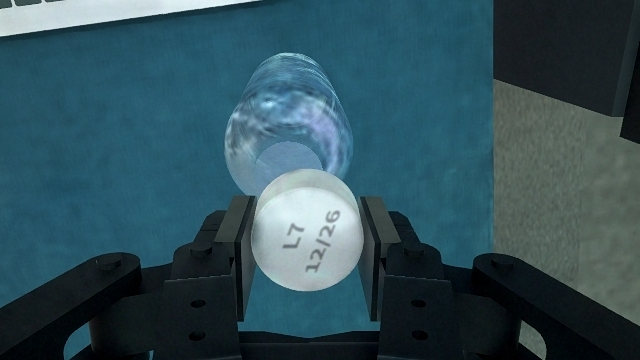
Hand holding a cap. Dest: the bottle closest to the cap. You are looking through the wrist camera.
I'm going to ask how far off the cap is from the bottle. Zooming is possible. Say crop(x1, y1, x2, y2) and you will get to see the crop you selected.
crop(200, 130, 370, 300)
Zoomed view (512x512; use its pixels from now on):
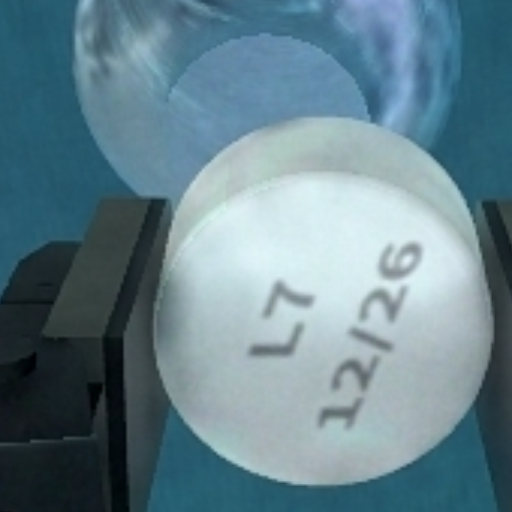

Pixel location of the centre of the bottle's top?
x=266, y=136

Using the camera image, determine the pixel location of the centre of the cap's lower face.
x=323, y=265

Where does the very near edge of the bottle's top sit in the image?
x=261, y=33

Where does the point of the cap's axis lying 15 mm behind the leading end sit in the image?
x=324, y=325

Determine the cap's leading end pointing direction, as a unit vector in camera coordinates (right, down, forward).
[-0.04, -0.30, 0.95]

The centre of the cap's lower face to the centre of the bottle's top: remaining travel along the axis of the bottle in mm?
35.5 mm

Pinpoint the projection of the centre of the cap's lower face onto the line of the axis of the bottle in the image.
x=267, y=244

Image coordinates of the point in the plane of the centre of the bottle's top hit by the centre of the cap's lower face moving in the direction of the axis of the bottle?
x=312, y=154

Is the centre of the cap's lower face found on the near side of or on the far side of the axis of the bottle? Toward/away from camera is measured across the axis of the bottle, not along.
Far side

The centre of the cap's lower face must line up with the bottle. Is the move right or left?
Left
